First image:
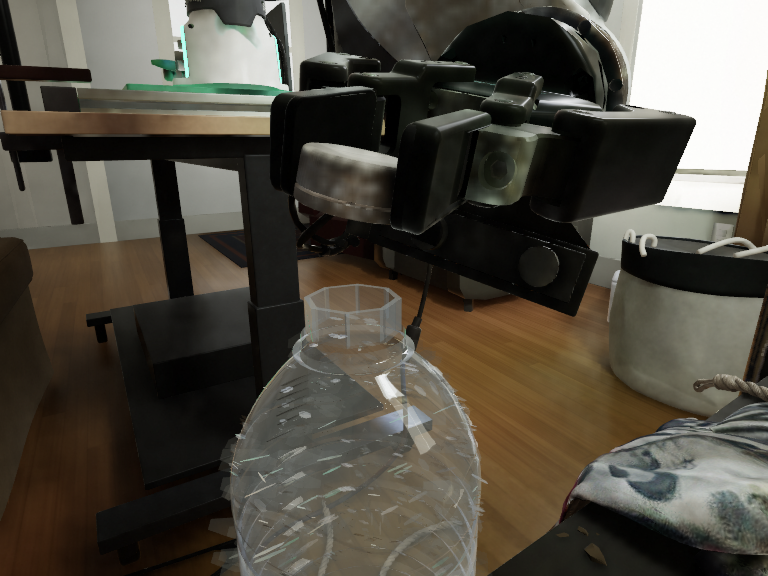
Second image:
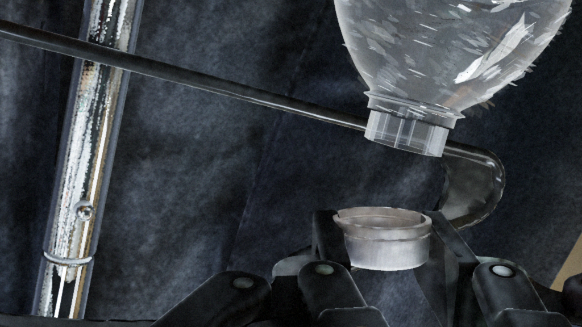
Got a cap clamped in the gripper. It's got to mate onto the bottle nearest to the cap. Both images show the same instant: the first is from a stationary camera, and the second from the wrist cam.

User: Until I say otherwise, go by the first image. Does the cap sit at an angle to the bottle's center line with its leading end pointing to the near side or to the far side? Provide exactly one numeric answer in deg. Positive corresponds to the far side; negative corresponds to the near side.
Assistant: 5

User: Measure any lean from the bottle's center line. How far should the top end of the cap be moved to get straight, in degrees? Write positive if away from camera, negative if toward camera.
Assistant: +5°

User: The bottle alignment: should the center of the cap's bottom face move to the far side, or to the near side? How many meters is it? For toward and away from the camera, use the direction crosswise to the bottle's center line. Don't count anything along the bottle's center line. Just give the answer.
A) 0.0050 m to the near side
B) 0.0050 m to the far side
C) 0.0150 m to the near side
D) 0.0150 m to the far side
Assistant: A

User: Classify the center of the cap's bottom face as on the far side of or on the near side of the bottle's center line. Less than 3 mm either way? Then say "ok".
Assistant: far side

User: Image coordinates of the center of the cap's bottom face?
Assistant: (354, 206)

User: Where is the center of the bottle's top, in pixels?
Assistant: (352, 297)

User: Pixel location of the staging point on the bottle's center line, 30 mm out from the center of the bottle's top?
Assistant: (348, 167)

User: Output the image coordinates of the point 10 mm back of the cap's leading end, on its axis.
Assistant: (362, 163)

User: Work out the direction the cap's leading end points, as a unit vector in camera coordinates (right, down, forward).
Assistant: [-0.21, 0.91, 0.35]

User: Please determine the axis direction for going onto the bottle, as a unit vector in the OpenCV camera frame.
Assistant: [0.01, 0.96, 0.29]

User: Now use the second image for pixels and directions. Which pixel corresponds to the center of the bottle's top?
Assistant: (401, 146)

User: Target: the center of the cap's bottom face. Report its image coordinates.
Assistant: (381, 216)

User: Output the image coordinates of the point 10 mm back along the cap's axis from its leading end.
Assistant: (380, 250)

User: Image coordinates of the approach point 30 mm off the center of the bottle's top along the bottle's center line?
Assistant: (375, 242)

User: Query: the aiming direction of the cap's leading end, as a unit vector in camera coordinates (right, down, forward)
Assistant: [0.01, -0.99, -0.13]

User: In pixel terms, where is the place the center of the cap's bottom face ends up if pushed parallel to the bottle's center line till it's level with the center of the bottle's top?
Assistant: (400, 147)

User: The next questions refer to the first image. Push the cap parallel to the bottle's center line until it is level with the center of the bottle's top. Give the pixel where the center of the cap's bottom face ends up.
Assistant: (356, 291)
